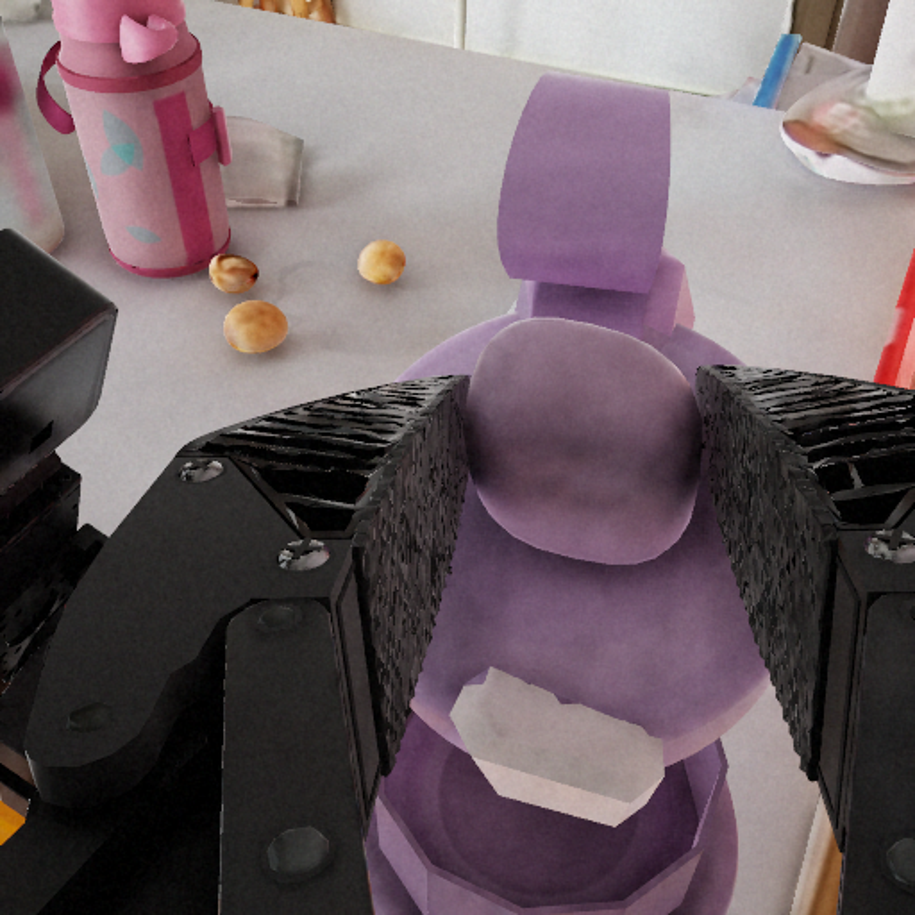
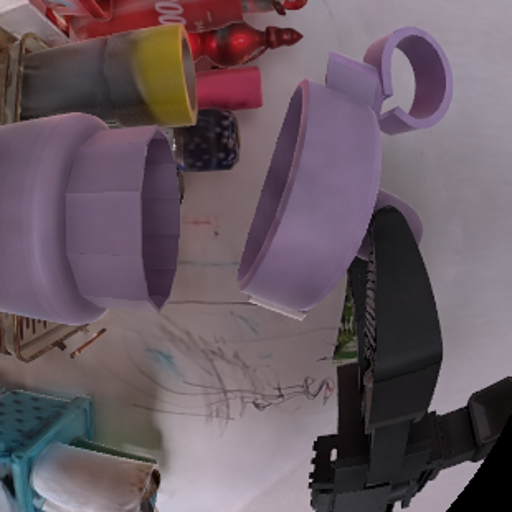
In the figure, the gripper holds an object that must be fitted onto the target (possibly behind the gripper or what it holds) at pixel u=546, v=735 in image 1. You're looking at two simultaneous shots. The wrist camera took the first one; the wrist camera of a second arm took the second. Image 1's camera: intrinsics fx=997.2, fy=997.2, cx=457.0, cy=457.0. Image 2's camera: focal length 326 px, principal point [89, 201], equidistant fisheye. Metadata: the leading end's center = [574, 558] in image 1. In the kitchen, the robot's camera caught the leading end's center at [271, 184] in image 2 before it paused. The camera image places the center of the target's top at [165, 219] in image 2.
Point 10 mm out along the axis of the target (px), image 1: [549, 709]
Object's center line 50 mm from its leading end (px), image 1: [564, 426]
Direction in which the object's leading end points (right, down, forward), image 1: [0.13, 0.46, 0.88]
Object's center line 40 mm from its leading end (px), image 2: [363, 219]
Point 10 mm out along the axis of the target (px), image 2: [190, 219]
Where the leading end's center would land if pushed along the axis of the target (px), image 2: [163, 187]
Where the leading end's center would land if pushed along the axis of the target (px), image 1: [556, 684]
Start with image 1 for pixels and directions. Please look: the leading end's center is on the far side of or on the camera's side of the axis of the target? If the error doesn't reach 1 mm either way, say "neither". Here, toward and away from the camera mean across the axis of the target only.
Far side
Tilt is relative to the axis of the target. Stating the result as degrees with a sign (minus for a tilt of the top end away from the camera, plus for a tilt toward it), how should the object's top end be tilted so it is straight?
-19°
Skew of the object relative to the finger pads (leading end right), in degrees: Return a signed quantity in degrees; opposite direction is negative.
0
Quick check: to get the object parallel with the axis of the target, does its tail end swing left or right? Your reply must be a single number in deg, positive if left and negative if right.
-4
